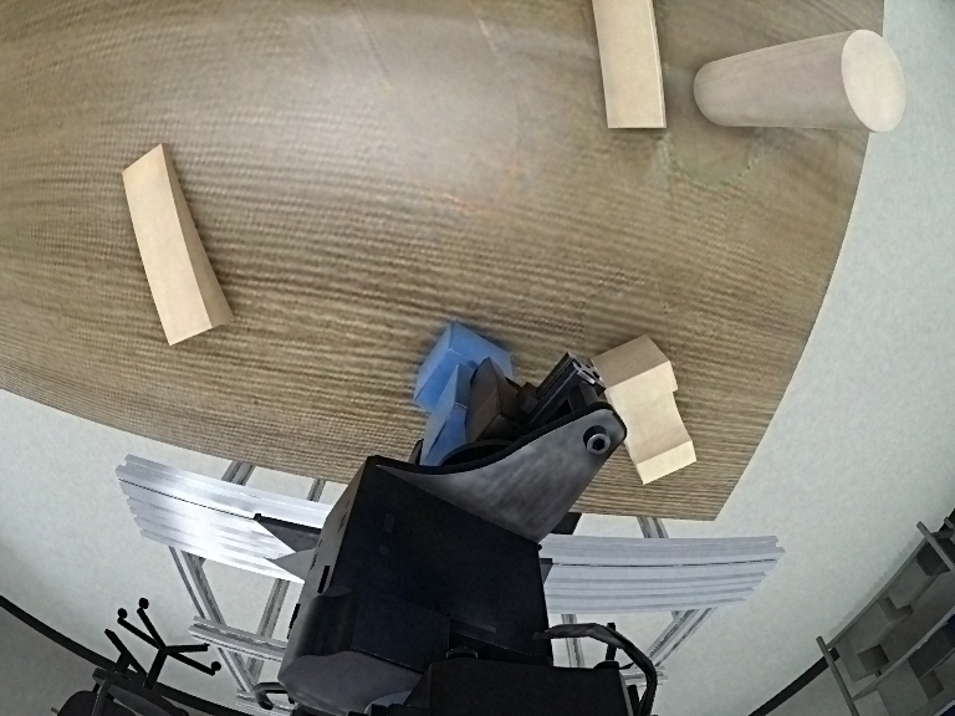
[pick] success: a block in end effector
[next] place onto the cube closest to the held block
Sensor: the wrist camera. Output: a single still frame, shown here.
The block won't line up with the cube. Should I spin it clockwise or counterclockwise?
Spin it 6° clockwise.
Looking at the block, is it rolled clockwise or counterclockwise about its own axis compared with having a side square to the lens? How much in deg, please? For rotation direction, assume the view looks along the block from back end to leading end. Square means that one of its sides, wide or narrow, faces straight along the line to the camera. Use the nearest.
clockwise, 27 deg
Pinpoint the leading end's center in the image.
(476, 409)
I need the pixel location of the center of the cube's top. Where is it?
(462, 394)
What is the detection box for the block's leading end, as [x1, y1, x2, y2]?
[424, 361, 529, 451]
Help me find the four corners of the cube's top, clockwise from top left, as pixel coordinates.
(448, 346), (515, 384), (475, 436), (411, 403)
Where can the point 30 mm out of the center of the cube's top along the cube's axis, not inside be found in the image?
(461, 439)
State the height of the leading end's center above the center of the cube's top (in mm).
11 mm
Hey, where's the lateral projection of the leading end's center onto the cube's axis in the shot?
(462, 408)
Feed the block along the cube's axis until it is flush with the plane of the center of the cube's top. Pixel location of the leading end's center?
(476, 394)
